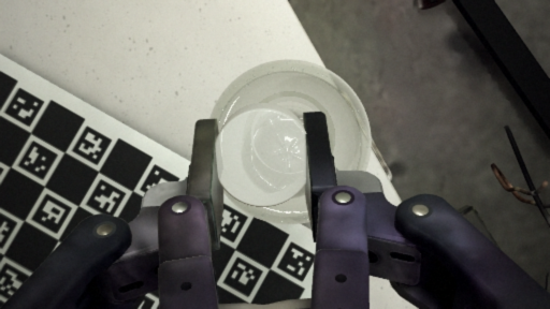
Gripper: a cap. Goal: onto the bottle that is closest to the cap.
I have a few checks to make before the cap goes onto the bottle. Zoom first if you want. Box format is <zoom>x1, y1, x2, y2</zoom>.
<zoom>140, 40, 380, 280</zoom>
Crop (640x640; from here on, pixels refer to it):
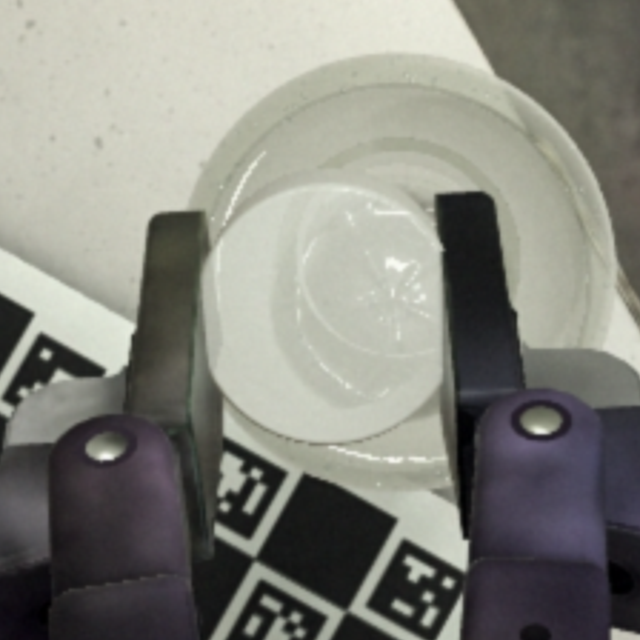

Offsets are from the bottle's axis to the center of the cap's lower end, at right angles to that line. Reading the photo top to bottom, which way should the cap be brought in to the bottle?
Toward the top

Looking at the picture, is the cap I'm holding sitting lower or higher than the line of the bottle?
lower

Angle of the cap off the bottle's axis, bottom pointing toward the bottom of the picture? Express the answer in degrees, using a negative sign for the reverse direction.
-11

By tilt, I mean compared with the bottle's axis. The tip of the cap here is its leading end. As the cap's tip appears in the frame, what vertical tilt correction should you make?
Tip tilted down

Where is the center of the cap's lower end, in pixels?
(329, 290)

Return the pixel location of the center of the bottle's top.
(398, 259)

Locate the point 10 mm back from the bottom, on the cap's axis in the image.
(328, 304)

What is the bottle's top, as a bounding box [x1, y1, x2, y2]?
[275, 136, 521, 382]

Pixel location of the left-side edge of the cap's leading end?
(206, 290)

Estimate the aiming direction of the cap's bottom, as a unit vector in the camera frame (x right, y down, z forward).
[-0.01, -0.18, 0.98]

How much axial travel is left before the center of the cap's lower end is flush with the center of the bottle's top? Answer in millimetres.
Can't tell exactly when looking along the axis: roughly 9 to 33 mm. A side view would settle it.

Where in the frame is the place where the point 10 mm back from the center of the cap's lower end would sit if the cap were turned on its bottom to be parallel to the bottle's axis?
(326, 288)

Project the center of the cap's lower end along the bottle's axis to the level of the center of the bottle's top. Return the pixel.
(335, 294)

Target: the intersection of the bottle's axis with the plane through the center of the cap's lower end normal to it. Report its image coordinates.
(399, 250)
